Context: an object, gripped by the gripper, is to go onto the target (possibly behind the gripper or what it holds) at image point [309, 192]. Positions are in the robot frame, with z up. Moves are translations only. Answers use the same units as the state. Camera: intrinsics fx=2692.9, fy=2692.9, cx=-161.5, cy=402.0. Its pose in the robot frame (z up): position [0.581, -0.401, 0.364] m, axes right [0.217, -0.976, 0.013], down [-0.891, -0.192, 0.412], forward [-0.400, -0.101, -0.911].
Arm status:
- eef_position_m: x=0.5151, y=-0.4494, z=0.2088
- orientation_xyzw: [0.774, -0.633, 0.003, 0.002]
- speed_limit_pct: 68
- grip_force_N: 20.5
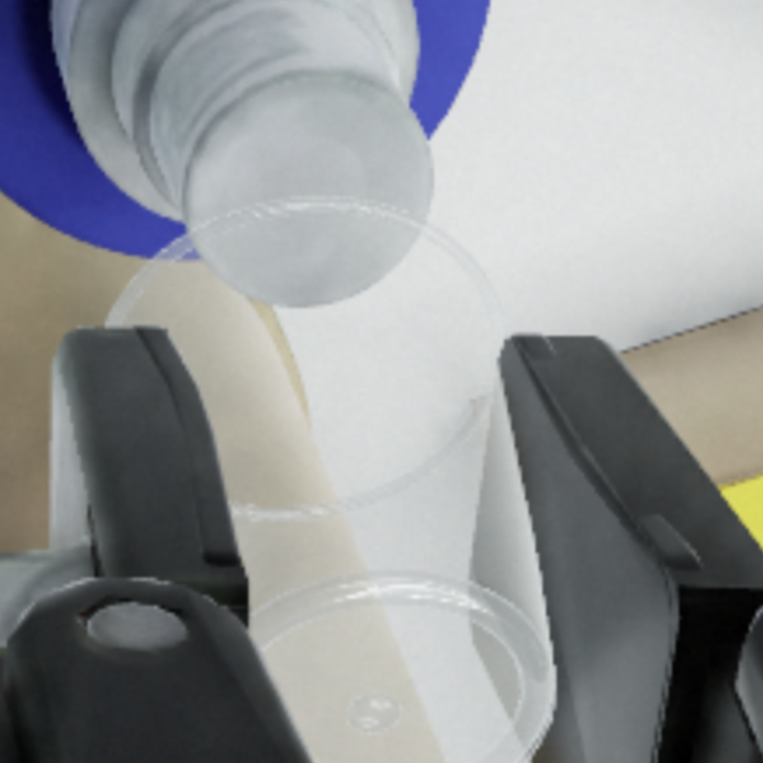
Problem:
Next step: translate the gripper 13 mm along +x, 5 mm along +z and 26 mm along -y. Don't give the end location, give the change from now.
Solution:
x=0.0130, y=-0.0260, z=0.0050

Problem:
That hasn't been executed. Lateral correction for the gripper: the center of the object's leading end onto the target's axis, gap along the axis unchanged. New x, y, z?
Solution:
x=0.5244, y=-0.4488, z=0.2088

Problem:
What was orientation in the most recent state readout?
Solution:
[0.774, -0.633, 0.003, 0.002]
